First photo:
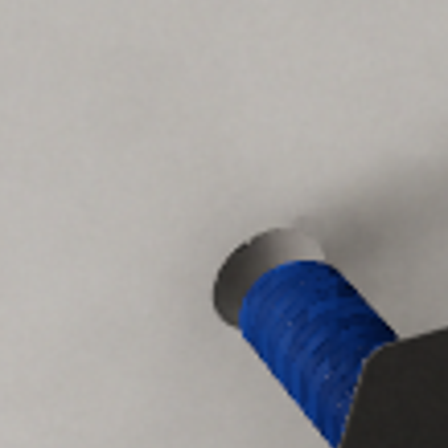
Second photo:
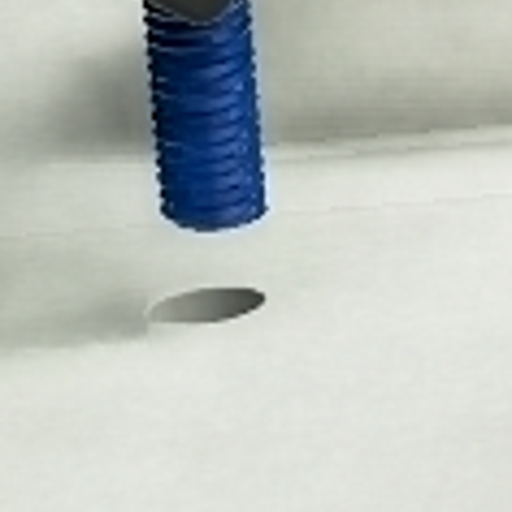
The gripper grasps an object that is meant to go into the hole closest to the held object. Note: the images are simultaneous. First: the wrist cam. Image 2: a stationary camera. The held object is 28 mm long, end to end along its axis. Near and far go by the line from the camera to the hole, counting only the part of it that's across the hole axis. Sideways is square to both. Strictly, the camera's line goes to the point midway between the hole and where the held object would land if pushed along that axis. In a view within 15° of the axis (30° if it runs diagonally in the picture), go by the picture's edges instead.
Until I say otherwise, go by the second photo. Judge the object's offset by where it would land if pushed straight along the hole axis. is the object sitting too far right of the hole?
yes
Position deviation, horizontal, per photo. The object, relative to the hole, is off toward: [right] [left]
Right
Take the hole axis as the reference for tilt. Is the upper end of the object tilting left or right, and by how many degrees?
Right, 2 degrees
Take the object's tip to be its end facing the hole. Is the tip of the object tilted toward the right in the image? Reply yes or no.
no
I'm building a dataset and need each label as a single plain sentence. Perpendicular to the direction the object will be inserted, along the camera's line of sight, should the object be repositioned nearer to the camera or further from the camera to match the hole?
It should be repositioned further from the camera.
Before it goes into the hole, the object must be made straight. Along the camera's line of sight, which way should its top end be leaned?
Away from the camera
